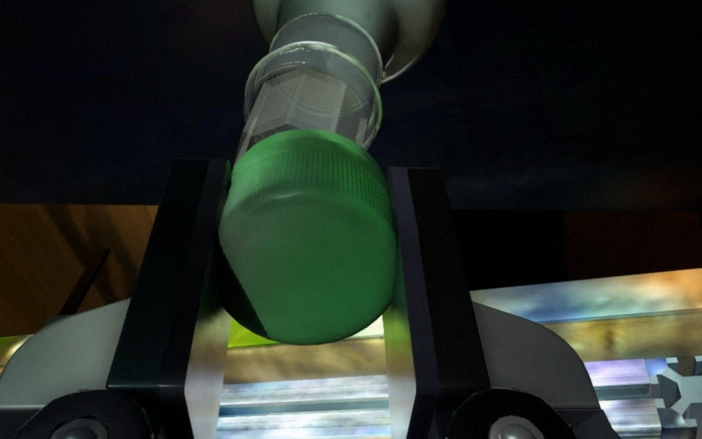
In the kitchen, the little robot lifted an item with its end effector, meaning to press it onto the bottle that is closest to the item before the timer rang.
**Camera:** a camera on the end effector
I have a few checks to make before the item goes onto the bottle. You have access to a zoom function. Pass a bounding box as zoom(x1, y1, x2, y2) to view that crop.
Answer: zoom(150, 10, 470, 330)
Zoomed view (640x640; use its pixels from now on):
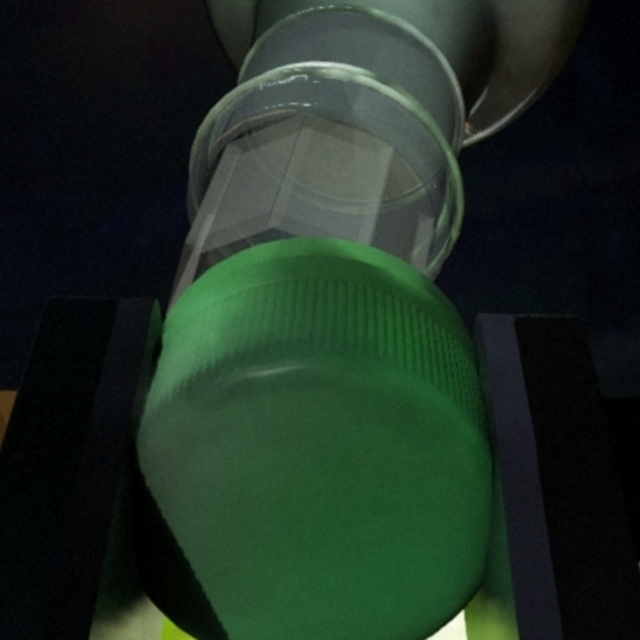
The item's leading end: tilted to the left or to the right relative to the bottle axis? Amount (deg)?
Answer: Left, 6°
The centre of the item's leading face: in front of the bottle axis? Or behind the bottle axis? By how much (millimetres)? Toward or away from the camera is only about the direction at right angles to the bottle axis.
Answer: In front, 1.2 mm
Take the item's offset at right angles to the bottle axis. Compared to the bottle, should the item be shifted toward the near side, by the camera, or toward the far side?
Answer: Toward the far side, 1.2 mm.
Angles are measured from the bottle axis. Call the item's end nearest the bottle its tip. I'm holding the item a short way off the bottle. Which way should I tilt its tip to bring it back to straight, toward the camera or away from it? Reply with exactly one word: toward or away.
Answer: toward
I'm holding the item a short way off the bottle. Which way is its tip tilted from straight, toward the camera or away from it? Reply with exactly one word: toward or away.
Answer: away
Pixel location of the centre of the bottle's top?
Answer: (288, 318)
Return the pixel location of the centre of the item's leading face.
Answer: (315, 387)
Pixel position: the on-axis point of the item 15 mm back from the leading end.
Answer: (313, 501)
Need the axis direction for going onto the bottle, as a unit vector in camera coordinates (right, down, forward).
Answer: [0.12, -0.68, 0.72]
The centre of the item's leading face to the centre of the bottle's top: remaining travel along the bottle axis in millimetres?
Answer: 8.2 mm
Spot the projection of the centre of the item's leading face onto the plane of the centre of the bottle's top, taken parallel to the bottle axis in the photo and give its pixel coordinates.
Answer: (332, 320)
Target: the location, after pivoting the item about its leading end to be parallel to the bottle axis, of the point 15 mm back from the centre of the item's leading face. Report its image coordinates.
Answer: (276, 534)
